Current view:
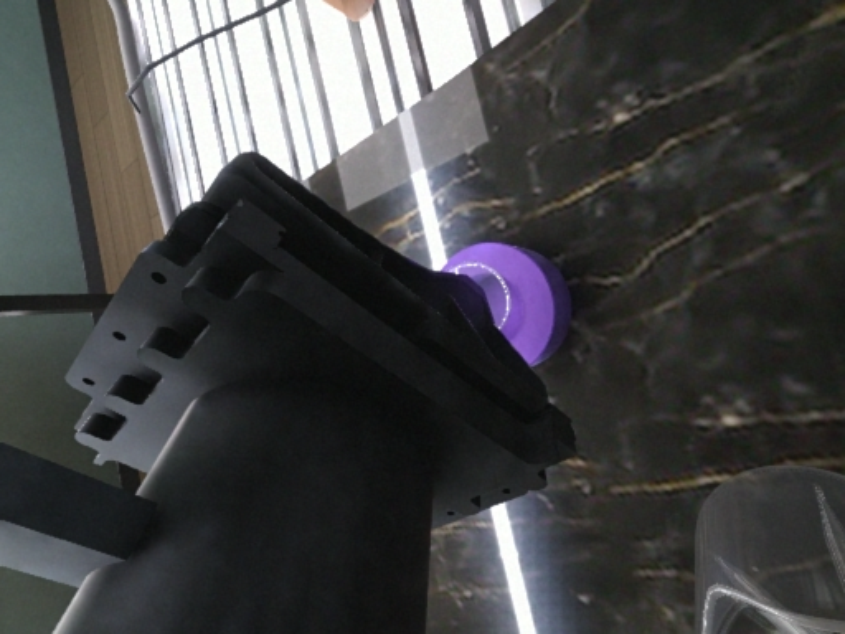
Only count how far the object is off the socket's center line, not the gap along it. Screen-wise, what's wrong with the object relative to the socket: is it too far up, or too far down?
It's too far up on the screen.

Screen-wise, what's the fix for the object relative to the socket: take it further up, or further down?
Take it further down on the screen.

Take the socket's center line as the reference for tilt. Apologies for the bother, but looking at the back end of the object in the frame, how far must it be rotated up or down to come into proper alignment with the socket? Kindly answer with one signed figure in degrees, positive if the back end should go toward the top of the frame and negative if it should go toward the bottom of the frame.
+8°
